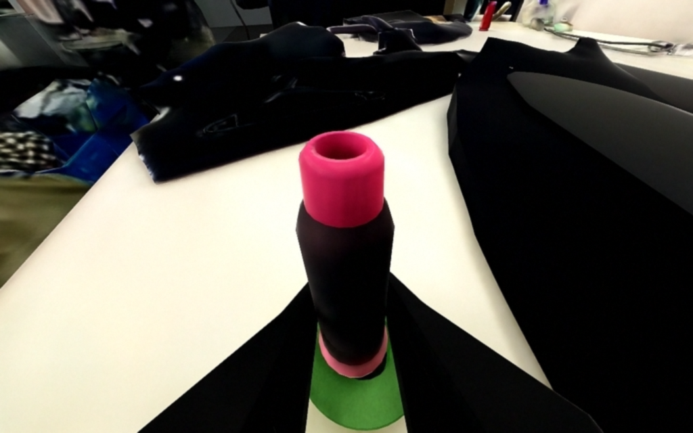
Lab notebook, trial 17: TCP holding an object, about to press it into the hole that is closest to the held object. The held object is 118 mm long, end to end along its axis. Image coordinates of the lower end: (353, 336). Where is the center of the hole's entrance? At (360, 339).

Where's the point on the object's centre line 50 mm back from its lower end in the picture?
(352, 298)
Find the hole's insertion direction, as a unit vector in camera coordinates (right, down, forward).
[0.03, 0.68, 0.73]
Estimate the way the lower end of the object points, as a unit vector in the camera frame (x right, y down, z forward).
[0.03, 0.72, 0.70]
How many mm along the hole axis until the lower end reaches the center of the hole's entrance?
Can't tell exactly when looking along the axis: about 14 to 31 mm. A look from the side would help.
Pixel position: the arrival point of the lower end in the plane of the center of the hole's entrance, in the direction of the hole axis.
(353, 342)
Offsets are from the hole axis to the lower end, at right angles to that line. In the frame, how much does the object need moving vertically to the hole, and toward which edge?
1.9 mm, toward the top edge
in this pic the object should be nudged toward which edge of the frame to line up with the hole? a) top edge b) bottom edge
a
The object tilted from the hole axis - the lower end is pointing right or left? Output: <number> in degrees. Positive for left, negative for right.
0
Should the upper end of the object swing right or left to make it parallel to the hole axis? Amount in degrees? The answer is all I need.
0 deg
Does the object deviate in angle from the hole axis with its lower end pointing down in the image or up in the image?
Down
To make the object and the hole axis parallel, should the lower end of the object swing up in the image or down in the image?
Up
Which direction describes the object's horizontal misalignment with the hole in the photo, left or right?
Left
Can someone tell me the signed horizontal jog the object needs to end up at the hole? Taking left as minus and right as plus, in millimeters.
+5.2 mm
